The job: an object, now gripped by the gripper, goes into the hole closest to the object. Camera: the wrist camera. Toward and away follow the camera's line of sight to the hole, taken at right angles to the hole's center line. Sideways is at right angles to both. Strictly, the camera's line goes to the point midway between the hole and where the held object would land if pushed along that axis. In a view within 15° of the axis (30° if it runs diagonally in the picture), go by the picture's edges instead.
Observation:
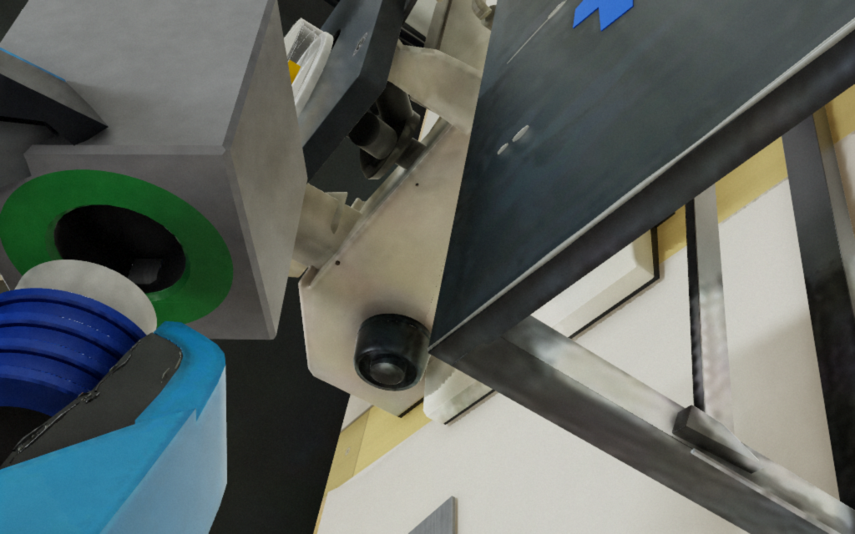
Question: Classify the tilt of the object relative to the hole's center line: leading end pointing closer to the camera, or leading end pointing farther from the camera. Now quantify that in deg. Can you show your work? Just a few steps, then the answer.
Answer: If it were straight, the object would be seen about 54° from end-on
It's seen about 49° from end-on
Its back end leans 54 - 49 = 5° closer to the camera, so its leading end points farther from the camera
Answer: Farther, 5°

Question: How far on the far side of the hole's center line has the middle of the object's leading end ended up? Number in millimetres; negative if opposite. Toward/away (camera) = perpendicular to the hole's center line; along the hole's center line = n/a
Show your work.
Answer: Leading end at (88, 308), hole at (118, 255)
Gap along the axis ≈ 21.3 mm
Pushed straight in, it lands at (113, 243)
Its miss has a component of 10.5 px closer to the camera
Scale that way ≈ 2.56 px/mm
Offset = 10.5 / 2.56 = 4.1 mm
Answer: -4.1

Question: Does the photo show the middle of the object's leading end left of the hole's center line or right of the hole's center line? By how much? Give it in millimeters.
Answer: Left, 2.1 mm
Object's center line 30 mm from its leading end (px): (42, 409)
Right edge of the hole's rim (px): (184, 278)
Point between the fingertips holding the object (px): (61, 378)
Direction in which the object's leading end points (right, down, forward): [0.03, -0.67, 0.74]
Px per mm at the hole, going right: 4.1
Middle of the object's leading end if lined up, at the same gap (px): (94, 320)
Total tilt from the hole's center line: 5°
